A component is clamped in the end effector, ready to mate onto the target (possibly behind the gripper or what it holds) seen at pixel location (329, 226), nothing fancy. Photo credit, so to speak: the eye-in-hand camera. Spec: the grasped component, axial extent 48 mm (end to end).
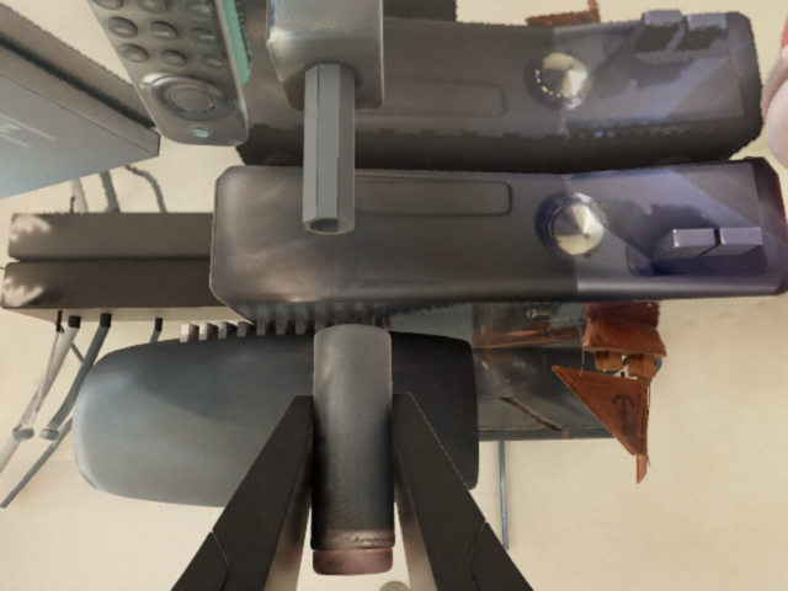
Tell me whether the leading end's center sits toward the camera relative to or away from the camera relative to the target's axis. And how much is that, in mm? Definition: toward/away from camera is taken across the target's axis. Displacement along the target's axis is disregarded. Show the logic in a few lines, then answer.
Leading end at (352, 338), target at (329, 226)
Gap along the axis ≈ 27.4 mm
Pushed straight on, it lands at (352, 222)
Its miss has a component of 3.9 px toward the camera
Scale that way ≈ 1.41 px/mm
Offset = 3.9 / 1.41 = 2.8 mm
Answer: Toward, 2.8 mm

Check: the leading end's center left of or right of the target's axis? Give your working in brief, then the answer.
Leading end at (352, 338), target at (329, 226)
Gap along the axis ≈ 27.4 mm
Pushed straight on, it lands at (352, 222)
Its miss has a component of 23.5 px right
Scale that way ≈ 4.22 px/mm
Offset = 23.5 / 4.22 = 5.6 mm
Answer: Right

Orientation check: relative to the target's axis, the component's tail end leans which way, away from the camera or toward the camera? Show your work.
If it were straight, the component would be seen about 82° from end-on
It's seen about 70° from end-on
Its tail end leans 82 - 70 = 12° toward the camera, so its leading end points away from the camera
Answer: Toward
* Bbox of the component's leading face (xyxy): [314, 324, 390, 350]
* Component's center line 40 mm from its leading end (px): (352, 531)
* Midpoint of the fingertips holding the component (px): (359, 400)
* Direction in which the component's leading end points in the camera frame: [-0.03, -0.91, 0.42]
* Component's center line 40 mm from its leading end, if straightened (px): (353, 527)
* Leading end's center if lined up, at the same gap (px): (328, 339)
